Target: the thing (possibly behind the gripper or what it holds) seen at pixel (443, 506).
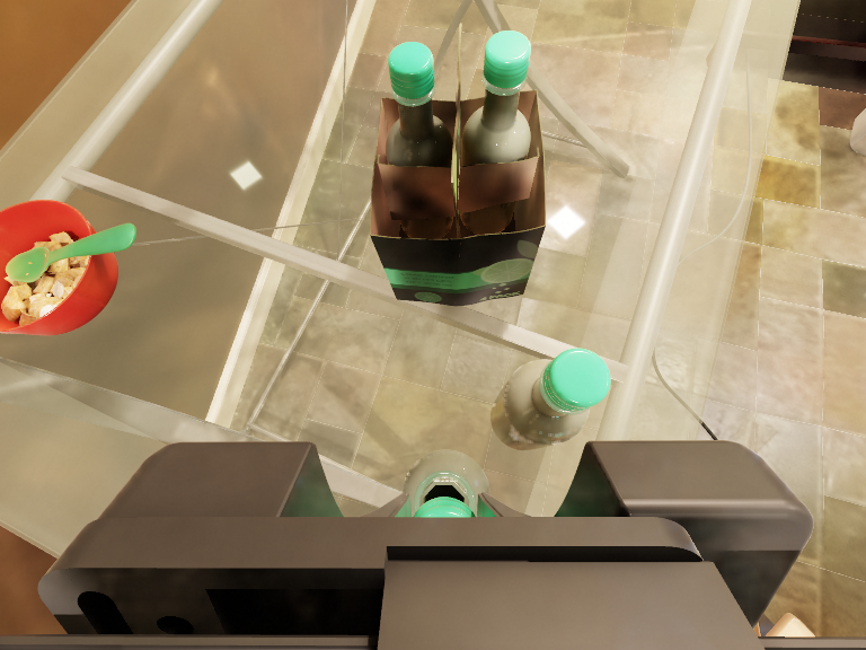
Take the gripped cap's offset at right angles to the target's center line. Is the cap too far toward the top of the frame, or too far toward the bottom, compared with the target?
Too far toward the bottom
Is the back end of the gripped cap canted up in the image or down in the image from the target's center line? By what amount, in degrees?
Unclear from this view: somewhere between 2° down and 47° down. A closer look or another angle would help.
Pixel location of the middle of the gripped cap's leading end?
(444, 534)
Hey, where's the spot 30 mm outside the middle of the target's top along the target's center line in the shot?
(442, 515)
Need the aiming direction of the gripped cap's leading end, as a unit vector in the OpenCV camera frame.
[0.01, 0.18, 0.98]
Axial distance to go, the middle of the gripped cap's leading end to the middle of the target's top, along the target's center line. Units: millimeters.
Can't tell exactly from nearly end-on: roughly 0 to 17 mm. A look from the side would settle it.
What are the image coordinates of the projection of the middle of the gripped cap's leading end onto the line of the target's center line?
(443, 509)
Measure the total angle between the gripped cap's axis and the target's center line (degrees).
8°
